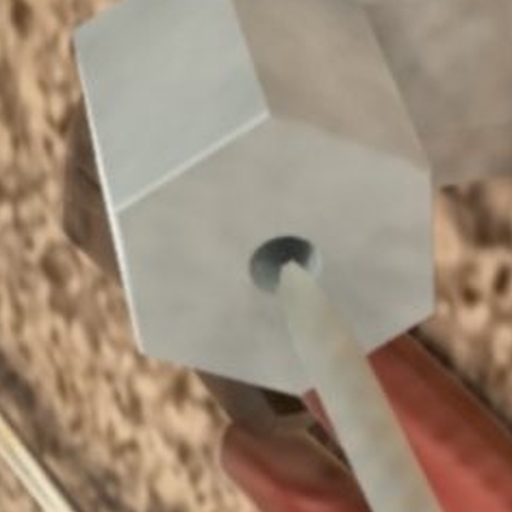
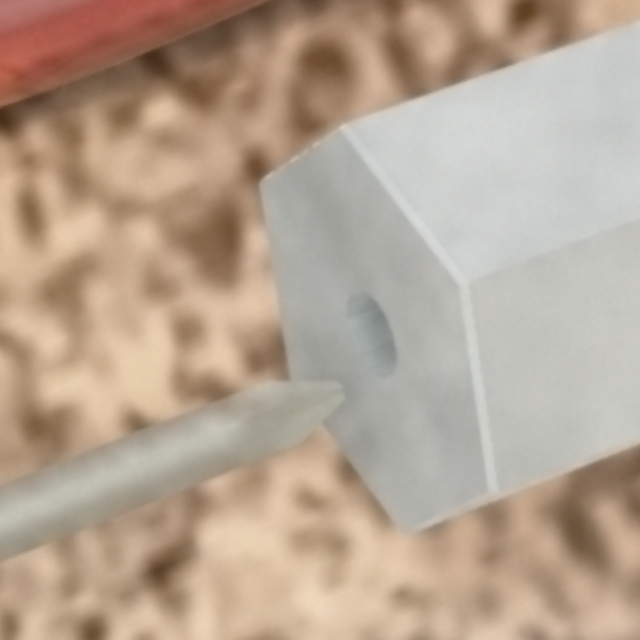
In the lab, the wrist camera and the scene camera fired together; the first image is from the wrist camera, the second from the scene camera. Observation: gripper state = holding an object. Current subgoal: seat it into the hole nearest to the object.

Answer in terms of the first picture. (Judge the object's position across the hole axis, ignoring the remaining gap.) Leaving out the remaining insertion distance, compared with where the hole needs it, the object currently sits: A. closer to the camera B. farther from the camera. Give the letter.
A
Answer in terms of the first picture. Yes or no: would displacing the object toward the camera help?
No
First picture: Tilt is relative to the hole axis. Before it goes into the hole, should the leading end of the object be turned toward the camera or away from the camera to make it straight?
away
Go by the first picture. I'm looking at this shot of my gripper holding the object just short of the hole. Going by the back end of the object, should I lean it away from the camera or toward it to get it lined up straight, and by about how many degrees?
Toward the camera, 4°
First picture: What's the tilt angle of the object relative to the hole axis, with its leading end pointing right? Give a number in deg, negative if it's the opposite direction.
-6
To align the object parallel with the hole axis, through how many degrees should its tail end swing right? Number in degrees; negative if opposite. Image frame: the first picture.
-6
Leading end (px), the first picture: [289, 265]
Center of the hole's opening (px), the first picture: [285, 266]
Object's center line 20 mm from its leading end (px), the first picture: [362, 417]
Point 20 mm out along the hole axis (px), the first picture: [330, 408]
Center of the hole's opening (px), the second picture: [371, 334]
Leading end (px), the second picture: [341, 389]
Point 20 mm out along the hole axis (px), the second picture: [126, 425]
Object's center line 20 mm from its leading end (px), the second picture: [84, 491]
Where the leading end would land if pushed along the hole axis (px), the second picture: [398, 368]
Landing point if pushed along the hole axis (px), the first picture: [279, 233]
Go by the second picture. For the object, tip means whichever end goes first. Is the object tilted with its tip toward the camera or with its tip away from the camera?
It's tilted 7° with its tip toward the camera.
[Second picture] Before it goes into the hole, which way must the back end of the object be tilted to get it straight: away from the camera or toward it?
The back end must be tilted 7° toward the camera.
